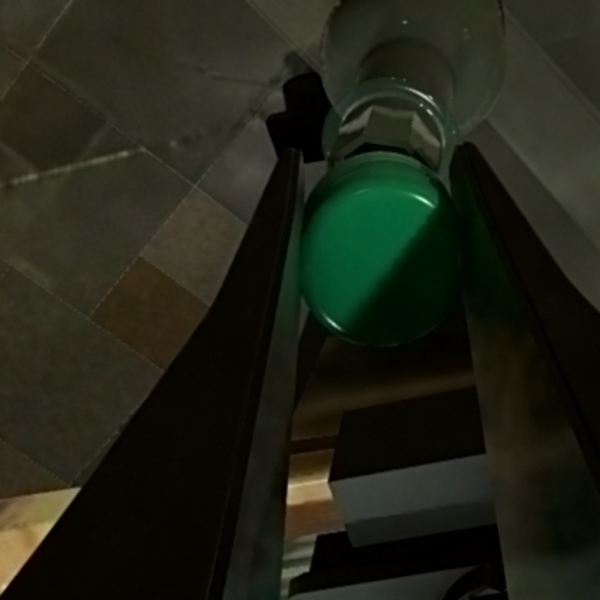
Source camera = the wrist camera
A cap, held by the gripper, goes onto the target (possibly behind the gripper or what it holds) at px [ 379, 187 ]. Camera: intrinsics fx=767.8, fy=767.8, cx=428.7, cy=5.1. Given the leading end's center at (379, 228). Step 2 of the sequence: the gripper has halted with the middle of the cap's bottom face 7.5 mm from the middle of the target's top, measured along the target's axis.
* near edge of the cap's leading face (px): (395, 152)
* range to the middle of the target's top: 13.6 cm
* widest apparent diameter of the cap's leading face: 158 px
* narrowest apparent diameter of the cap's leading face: 152 px

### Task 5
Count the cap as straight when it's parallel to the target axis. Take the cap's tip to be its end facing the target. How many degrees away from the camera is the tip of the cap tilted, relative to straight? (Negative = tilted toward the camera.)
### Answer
16°

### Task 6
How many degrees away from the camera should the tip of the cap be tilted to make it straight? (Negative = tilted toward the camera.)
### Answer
-16°

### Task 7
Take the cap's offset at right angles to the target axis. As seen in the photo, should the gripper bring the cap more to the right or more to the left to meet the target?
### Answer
It should bring it more to the left.

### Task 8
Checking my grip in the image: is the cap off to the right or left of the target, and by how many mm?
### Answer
Right, 1.7 mm
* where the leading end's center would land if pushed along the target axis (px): (384, 205)
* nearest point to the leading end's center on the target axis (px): (373, 209)
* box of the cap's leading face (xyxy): [300, 151, 456, 306]

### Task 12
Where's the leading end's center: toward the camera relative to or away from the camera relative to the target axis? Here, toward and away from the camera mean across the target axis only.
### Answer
away

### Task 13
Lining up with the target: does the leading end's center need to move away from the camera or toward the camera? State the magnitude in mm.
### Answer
toward, 3.2 mm

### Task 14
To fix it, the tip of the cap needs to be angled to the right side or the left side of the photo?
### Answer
It needs to be angled to the right side.
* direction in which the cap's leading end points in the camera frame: [-0.11, -0.03, 0.99]
